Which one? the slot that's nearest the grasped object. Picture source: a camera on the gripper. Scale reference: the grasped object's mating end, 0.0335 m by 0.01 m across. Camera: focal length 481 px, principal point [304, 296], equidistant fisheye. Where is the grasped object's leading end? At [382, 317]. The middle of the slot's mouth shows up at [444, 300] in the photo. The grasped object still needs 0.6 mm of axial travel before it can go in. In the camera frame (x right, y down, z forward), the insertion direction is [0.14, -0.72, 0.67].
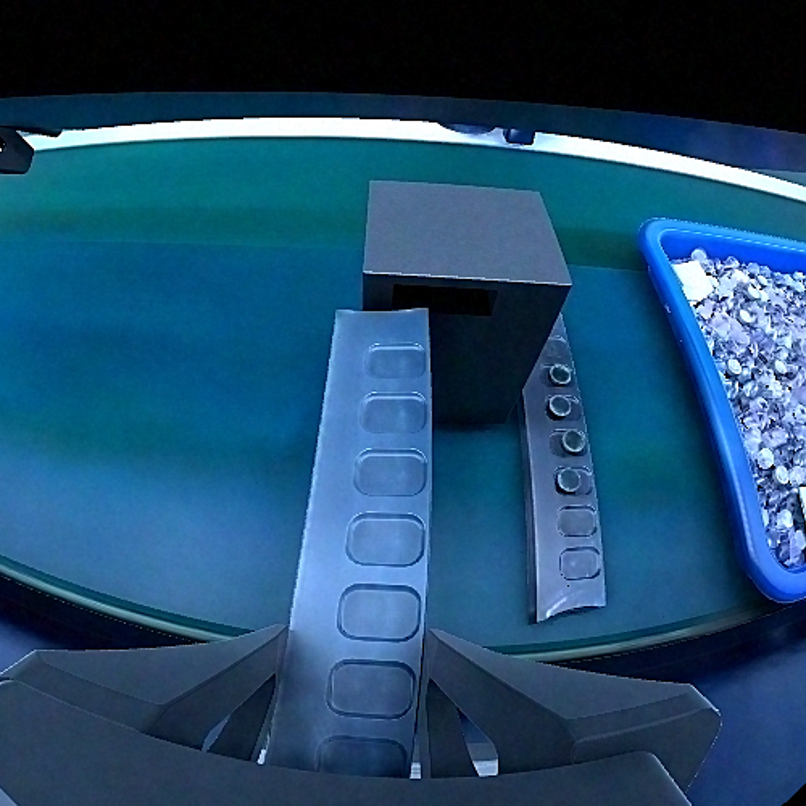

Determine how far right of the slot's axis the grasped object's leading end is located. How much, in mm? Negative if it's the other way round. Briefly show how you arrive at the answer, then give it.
Leading end at [382, 317], slot at [444, 300]
Gap along the axis ≈ 0.6 mm
Pushed straight in, it lands at [382, 315]
Its miss has a component of 61.6 px left
Scale that way ≈ 2.75 px/mm
Offset = 61.6 / 2.75 = 22.4 mm
=> -22.4
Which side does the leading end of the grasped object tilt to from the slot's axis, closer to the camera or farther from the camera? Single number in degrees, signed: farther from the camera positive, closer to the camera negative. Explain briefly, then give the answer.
Leading end at [382, 317]
50 mm back along its center line: [376, 436]
If it were straight, that would be at [375, 439]
The difference has a component of 3.0 px closer to the camera
At about 1.47 px/mm, that's 3.0 / 1.47 = 2.0 mm
Its rear end leans asin(2.0 / 50) = 2° that way, so its leading end points farther from the camera
=> 2
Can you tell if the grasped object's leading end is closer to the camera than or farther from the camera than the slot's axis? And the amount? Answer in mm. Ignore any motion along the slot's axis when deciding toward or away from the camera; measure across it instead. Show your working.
Leading end at [382, 317], slot at [444, 300]
Gap along the axis ≈ 0.6 mm
Pushed straight in, it lands at [382, 315]
Its miss has a component of 14.3 px farther from the camera
Scale that way ≈ 1.86 px/mm
Offset = 14.3 / 1.86 = 7.7 mm
=> farther, 7.7 mm
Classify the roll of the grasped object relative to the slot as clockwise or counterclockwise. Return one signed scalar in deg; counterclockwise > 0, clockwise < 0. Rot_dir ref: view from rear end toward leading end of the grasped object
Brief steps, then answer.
Across its leading end, its midline runs from [338, 318] to [427, 316]
Matched to the slot, that would run from [337, 314] to [427, 319]
So it's rolled about 6° counterclockwise
=> 6
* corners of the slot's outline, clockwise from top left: [393, 284], [498, 290], [490, 316], [391, 310]
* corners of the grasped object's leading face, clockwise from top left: [336, 308], [428, 306], [427, 325], [339, 327]
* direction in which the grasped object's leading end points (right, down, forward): [0.14, -0.70, 0.70]
